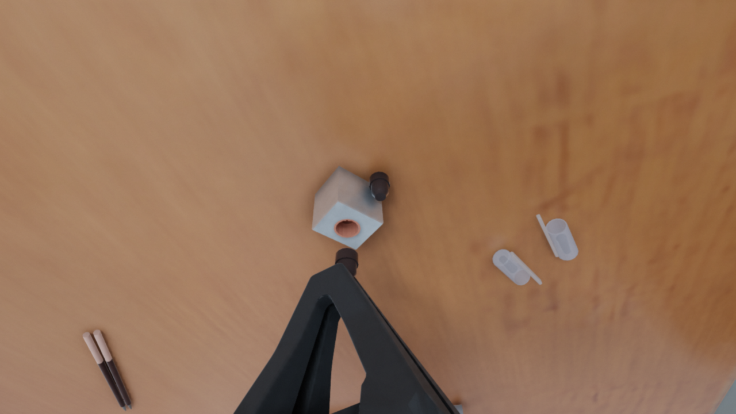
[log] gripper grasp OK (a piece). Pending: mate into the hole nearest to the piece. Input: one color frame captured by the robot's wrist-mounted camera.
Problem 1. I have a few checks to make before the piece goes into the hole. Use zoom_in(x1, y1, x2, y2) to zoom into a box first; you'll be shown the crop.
zoom_in(300, 180, 400, 280)
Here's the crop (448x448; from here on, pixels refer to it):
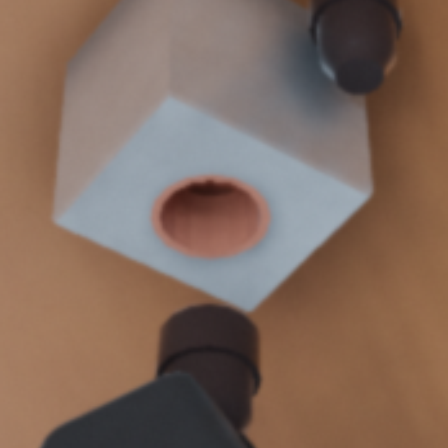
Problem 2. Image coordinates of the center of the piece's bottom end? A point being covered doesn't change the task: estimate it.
[209, 330]
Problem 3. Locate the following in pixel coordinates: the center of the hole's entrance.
[210, 217]
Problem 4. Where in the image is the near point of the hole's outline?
[210, 180]
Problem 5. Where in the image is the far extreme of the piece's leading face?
[209, 363]
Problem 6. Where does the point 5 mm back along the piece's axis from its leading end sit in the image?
[208, 374]
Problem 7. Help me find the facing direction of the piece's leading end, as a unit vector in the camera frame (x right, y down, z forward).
[-0.02, -0.69, 0.73]
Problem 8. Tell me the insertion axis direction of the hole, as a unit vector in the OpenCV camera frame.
[-0.03, -0.68, 0.74]
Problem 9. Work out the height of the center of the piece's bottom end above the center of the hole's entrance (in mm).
16 mm
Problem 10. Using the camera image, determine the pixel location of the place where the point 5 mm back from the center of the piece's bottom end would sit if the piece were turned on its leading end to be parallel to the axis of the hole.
[209, 374]
